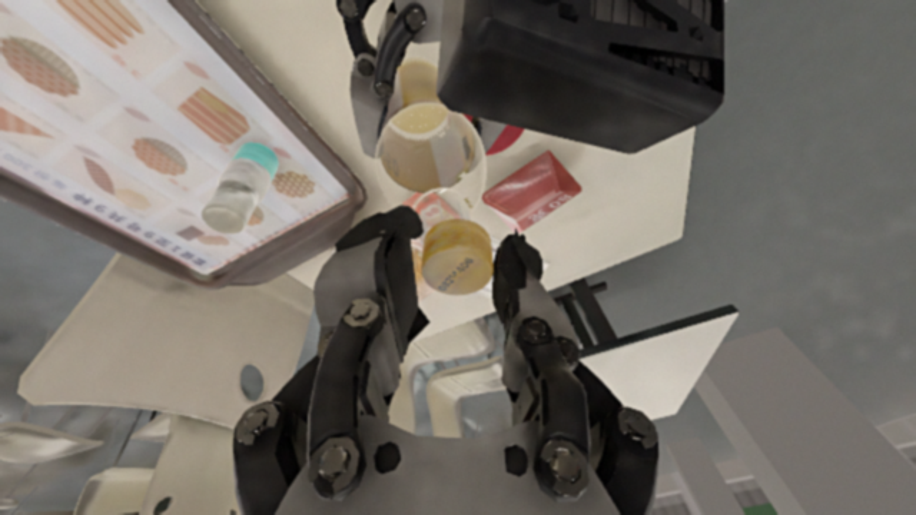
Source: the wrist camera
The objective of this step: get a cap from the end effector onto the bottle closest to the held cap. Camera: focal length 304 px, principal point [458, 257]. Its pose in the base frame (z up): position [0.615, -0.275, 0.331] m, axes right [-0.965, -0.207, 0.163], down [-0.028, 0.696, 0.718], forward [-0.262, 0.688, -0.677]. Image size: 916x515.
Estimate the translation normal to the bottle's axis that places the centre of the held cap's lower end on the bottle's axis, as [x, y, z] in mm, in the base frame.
[3.6, 0.1, 0.0]
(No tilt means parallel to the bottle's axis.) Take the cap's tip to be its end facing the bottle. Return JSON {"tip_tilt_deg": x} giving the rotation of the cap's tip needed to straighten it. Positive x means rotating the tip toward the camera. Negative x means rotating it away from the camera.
{"tip_tilt_deg": 3}
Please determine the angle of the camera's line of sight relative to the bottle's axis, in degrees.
43
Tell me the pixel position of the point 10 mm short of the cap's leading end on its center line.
[457, 261]
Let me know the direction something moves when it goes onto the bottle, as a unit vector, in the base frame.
[0.00, 0.00, -1.00]
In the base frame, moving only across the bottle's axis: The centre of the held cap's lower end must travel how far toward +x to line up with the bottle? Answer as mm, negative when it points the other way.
3.6
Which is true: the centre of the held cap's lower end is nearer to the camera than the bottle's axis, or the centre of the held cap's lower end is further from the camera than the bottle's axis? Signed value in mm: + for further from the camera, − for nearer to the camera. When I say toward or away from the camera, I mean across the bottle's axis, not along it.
1.2
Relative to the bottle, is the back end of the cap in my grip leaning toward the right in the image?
No
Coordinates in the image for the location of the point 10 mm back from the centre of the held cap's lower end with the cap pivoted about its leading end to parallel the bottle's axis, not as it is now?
[461, 261]
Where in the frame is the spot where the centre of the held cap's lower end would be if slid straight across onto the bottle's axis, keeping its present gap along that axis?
[449, 244]
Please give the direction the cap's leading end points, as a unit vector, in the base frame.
[-0.17, -0.01, -0.99]
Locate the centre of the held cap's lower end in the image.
[457, 245]
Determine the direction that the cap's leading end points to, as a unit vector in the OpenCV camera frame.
[0.00, -0.71, 0.71]
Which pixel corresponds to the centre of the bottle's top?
[447, 237]
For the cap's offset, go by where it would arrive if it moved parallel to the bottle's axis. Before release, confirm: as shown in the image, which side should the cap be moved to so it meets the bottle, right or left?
Left
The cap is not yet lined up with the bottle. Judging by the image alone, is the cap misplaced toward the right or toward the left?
Toward the right
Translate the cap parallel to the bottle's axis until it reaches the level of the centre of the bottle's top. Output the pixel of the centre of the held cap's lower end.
[455, 237]
